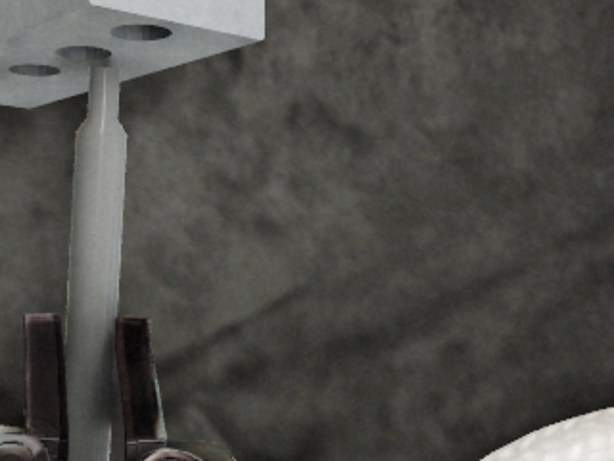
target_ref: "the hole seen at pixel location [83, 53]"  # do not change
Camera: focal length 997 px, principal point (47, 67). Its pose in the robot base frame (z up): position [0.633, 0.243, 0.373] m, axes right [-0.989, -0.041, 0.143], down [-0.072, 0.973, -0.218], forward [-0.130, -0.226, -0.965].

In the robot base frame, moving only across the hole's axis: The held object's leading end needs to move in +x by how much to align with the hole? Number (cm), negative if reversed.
0.53
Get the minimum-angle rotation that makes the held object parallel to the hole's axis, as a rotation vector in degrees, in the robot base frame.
[13, 0, -1]
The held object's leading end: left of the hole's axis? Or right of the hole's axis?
Right
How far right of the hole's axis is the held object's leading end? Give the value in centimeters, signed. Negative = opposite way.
0.44
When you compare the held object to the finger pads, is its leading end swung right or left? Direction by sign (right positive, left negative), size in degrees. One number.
1.7
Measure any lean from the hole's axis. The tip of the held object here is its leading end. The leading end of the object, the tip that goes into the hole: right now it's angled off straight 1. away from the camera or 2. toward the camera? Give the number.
2
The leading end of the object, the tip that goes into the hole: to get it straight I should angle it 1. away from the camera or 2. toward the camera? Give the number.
1
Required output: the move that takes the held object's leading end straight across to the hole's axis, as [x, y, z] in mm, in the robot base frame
[5.3, 0.0, 4.8]
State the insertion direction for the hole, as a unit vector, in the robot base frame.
[0.00, -1.00, 0.00]
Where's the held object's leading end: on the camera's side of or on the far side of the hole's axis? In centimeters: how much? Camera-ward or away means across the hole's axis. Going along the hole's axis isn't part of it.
0.57 cm to the far side
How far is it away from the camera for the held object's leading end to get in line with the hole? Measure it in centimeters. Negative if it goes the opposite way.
-0.57
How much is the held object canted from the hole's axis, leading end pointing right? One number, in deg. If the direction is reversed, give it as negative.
1.4
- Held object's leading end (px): (105, 67)
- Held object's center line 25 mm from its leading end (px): (98, 193)
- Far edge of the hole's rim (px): (83, 60)
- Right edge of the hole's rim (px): (112, 54)
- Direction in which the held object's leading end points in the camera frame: [0.06, -1.00, -0.01]
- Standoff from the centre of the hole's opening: 0.13 cm
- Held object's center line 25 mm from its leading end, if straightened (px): (101, 194)
